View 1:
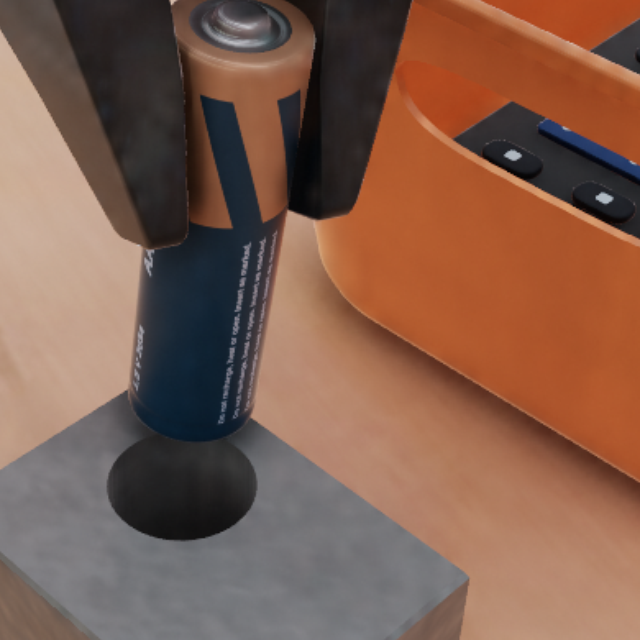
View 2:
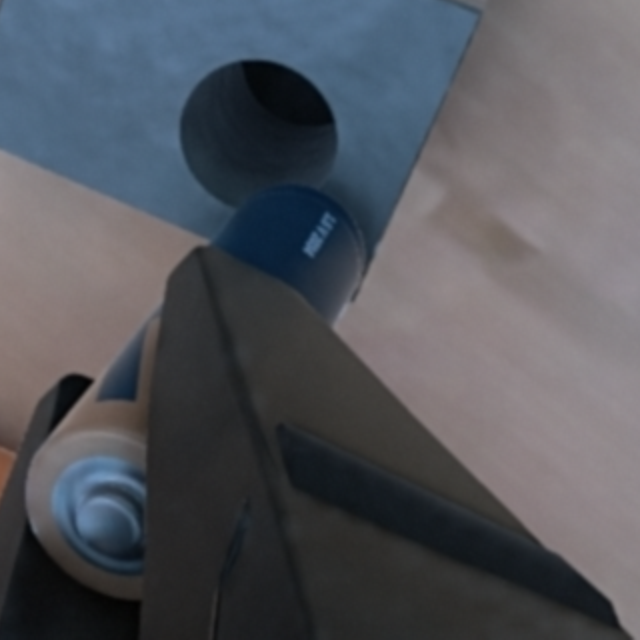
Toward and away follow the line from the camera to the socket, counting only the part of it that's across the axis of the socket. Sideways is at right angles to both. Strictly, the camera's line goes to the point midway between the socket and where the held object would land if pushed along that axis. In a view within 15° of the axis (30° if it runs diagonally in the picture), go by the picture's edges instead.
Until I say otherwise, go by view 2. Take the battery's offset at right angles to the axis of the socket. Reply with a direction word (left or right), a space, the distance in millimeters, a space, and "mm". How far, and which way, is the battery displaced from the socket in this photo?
right 8.7 mm
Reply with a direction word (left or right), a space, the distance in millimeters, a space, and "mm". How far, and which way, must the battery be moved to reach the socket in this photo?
left 8.7 mm
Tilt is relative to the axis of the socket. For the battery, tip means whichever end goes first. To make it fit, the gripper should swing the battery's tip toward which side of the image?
Left
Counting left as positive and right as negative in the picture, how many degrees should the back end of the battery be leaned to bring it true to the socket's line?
-3.9°
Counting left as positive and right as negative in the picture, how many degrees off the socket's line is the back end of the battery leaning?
3.9°
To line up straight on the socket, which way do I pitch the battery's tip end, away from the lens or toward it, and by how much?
Away from the lens, 3.8°
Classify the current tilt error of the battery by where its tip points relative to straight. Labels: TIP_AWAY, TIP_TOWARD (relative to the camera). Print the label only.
TIP_TOWARD
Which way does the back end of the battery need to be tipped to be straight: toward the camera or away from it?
The back end needs to be tipped toward the camera.
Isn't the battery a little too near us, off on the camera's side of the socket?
No
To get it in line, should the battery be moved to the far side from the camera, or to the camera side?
To the camera side, 7.8 mm.
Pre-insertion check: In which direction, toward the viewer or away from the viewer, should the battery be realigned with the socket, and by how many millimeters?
Toward the viewer, 7.8 mm
